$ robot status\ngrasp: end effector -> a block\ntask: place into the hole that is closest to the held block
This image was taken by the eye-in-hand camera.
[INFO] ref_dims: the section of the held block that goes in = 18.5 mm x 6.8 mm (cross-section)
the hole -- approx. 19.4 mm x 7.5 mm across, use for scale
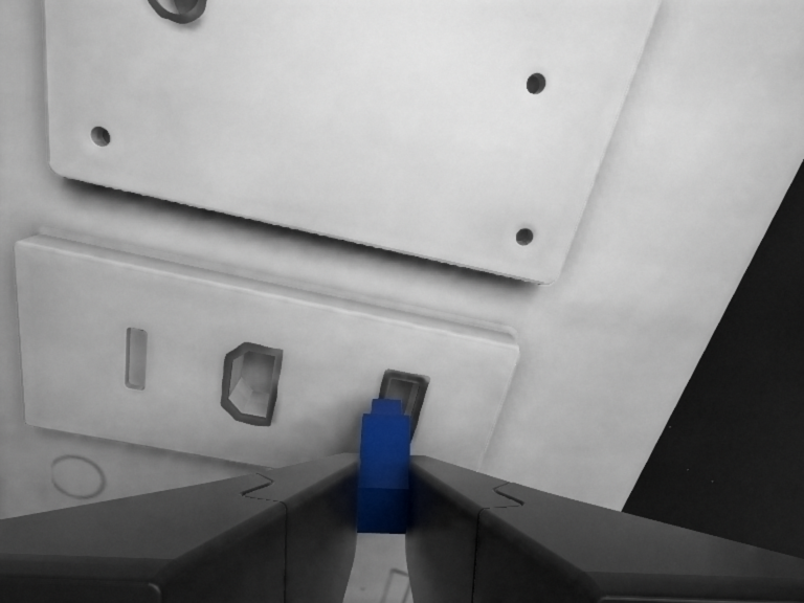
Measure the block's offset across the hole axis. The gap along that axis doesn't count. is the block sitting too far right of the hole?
no
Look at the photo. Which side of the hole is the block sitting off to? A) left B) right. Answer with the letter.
A
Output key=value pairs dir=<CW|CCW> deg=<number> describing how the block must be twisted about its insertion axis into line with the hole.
dir=CW deg=10.4
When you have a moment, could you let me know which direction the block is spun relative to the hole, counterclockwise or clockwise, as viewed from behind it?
Counterclockwise
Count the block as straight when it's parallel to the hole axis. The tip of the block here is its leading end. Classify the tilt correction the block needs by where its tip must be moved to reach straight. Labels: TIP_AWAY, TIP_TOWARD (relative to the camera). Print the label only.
TIP_TOWARD
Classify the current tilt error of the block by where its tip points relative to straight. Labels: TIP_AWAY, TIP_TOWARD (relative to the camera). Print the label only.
TIP_AWAY
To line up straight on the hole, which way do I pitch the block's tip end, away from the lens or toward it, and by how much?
Toward the lens, 6.1°
